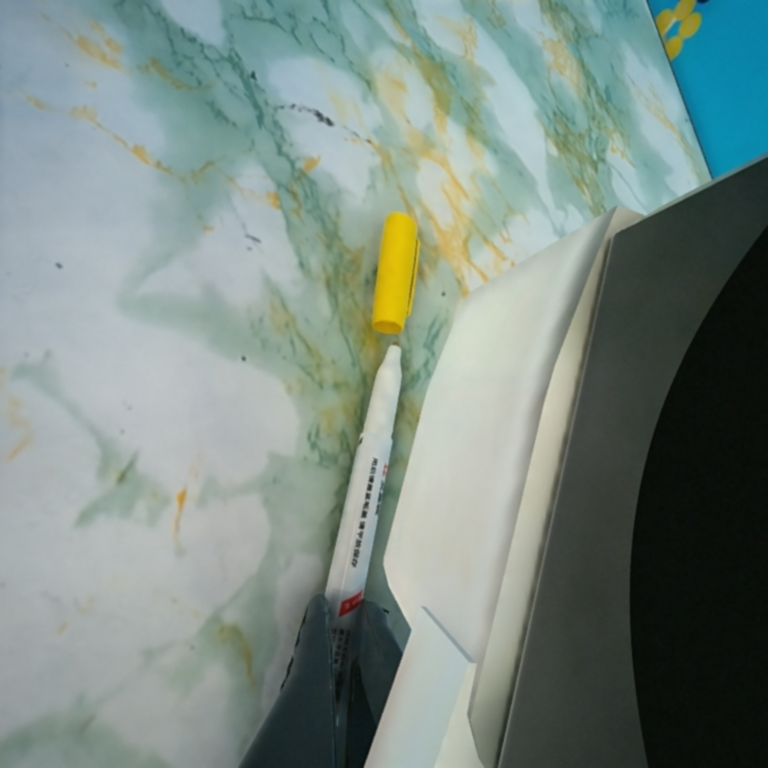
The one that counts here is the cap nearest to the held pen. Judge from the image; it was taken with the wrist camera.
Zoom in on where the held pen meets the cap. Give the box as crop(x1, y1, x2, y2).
crop(330, 300, 450, 420)
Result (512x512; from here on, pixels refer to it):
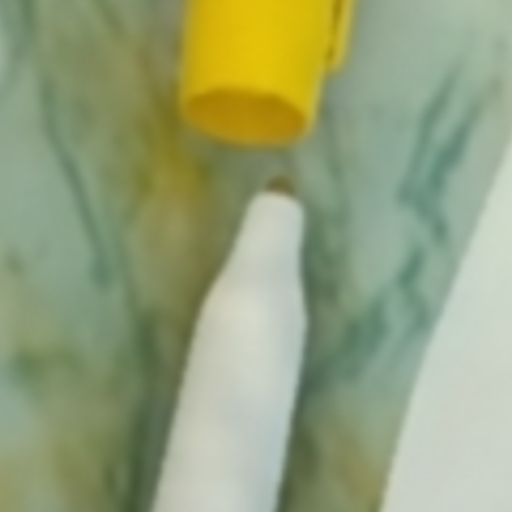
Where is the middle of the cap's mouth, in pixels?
(245, 117)
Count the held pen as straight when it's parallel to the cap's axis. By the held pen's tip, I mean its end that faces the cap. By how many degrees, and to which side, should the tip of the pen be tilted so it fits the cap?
4° to the left
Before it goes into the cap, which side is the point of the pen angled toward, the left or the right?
It's angled toward the right.
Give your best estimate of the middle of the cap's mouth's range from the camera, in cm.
15.4 cm
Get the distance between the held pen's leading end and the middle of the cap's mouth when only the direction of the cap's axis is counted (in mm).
5 mm
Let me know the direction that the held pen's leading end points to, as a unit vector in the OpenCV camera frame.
[0.19, -0.93, 0.32]
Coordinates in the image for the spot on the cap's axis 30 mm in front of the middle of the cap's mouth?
(196, 487)
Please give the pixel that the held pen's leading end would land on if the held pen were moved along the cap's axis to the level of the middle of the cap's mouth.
(289, 122)
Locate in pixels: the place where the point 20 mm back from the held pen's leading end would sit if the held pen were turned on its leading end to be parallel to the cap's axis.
(252, 423)
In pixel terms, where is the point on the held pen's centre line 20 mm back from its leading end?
(232, 419)
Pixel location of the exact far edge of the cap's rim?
(242, 142)
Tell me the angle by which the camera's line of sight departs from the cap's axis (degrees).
65°
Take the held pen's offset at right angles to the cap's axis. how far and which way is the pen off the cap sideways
3 mm right
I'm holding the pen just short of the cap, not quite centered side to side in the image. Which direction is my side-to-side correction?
Leftward.
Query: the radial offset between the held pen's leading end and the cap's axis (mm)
3 mm
